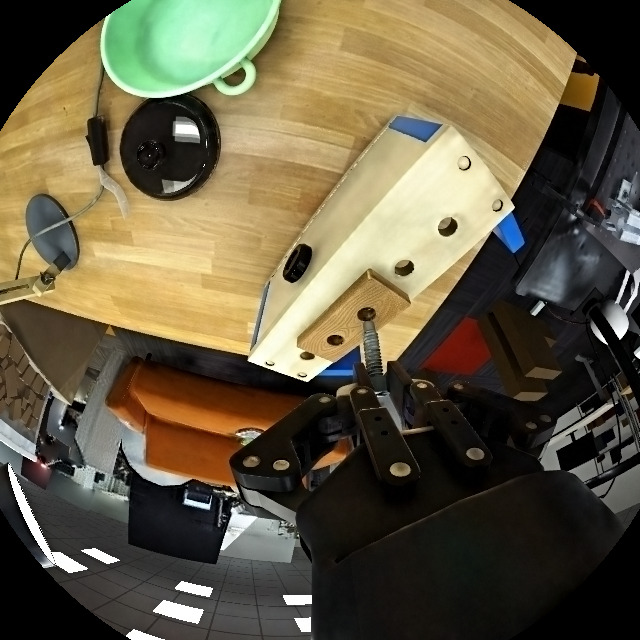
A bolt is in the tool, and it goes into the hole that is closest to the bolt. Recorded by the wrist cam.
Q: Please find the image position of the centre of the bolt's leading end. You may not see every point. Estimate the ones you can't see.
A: (368,323)

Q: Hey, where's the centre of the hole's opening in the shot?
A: (366,314)

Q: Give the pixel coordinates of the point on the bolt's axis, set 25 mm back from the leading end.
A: (372,355)

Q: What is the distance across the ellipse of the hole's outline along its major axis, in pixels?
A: 19 px

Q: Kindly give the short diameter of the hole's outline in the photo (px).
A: 13 px

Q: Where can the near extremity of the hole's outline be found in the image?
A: (365,307)

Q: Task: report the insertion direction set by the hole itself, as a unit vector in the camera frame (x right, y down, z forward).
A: [0.01, -0.73, 0.68]

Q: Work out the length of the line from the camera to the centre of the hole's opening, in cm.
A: 18.1 cm

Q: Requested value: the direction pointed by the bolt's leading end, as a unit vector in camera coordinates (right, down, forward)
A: [-0.03, -0.87, 0.50]

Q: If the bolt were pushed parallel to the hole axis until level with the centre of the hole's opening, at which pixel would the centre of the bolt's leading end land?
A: (368,320)

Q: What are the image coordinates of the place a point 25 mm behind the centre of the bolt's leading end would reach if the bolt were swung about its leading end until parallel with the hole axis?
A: (372,351)

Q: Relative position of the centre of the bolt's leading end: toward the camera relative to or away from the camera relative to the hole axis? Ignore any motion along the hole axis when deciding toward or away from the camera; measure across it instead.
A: away

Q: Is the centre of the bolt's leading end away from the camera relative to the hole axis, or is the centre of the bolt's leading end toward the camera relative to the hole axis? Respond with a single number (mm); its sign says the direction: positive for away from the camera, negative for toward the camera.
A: 6.7

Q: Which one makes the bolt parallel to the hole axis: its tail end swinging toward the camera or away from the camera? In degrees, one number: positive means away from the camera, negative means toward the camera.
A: -13.4

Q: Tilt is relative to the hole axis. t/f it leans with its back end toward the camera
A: false
